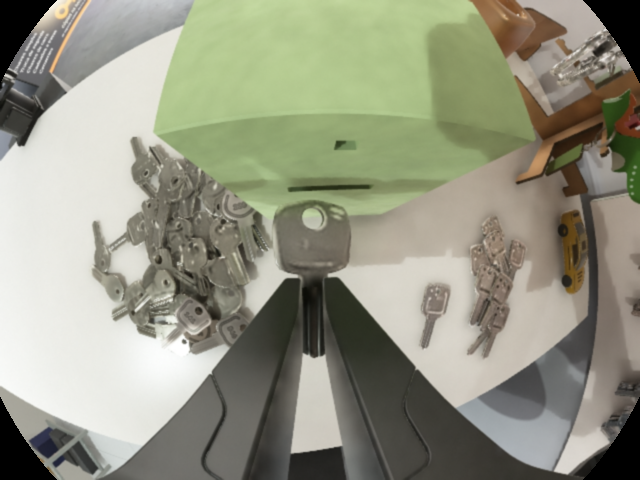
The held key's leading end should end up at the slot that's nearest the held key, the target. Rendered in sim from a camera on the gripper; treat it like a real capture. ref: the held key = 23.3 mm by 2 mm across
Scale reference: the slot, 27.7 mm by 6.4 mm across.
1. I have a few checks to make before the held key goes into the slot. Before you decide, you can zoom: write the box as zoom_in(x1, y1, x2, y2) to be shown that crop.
zoom_in(110, 70, 440, 400)
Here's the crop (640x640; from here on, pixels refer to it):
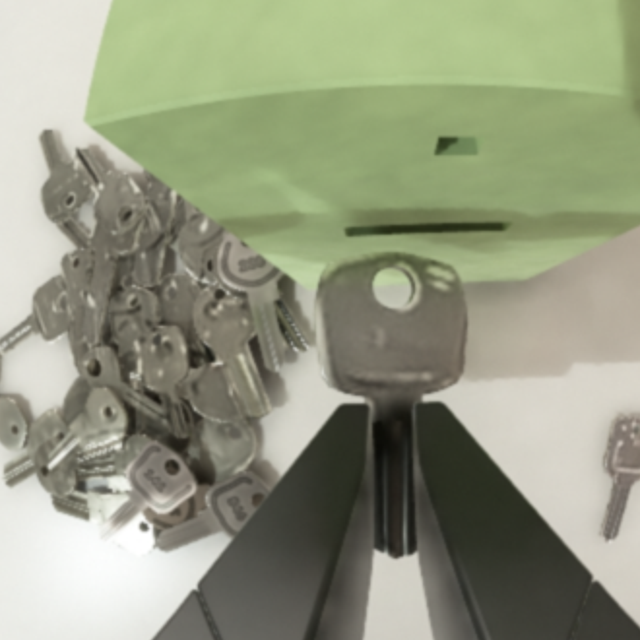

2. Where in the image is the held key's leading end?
(392, 252)

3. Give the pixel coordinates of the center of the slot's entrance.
(428, 228)

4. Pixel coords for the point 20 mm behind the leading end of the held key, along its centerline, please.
(395, 386)

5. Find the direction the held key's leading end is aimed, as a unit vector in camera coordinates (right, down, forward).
[-0.02, -1.00, 0.07]

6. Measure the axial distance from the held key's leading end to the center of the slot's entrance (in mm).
5.0

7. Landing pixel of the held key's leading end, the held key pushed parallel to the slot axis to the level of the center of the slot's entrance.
(390, 220)

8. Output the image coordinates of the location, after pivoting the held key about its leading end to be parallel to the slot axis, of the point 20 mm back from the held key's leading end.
(399, 385)

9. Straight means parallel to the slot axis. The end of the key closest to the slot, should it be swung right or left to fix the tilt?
It should be swung left.

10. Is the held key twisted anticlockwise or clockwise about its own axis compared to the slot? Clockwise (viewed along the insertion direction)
Clockwise

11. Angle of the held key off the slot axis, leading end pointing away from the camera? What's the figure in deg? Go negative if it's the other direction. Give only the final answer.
2

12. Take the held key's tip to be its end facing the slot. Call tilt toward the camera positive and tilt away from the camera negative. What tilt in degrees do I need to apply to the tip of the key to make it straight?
+2°

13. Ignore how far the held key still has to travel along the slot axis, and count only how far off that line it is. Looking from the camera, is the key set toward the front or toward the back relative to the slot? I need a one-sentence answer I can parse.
It is set toward the front.

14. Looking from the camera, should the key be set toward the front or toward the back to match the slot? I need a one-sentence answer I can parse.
It should be set toward the back.

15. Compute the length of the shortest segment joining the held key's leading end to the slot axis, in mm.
8.9
